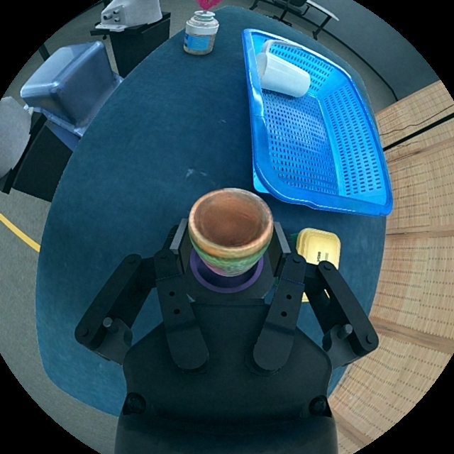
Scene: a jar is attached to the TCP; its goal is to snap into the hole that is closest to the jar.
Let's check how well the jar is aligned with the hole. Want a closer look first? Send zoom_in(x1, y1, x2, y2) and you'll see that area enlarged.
zoom_in(150, 180, 280, 310)
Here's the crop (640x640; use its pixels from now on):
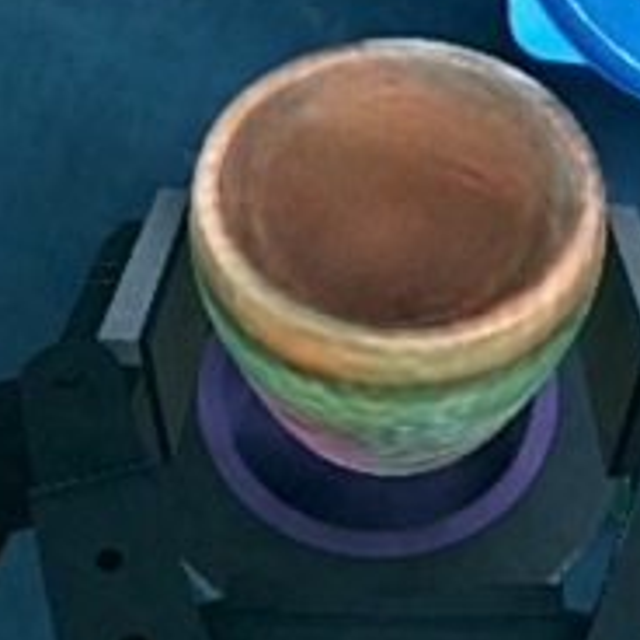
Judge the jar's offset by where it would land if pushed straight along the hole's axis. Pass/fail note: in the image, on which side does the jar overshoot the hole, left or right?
Right
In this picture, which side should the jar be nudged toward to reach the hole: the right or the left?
It should be nudged toward the left.
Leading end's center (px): [391, 364]
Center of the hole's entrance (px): [378, 379]
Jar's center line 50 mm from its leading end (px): [399, 180]
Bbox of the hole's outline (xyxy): [220, 249, 533, 532]
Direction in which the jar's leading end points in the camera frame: [-0.01, 0.62, 0.78]
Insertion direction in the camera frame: [-0.02, 0.59, 0.81]
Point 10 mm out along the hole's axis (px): [379, 355]
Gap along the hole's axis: 7.2 mm
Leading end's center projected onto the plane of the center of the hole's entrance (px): [390, 381]
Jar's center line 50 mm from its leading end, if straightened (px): [403, 191]
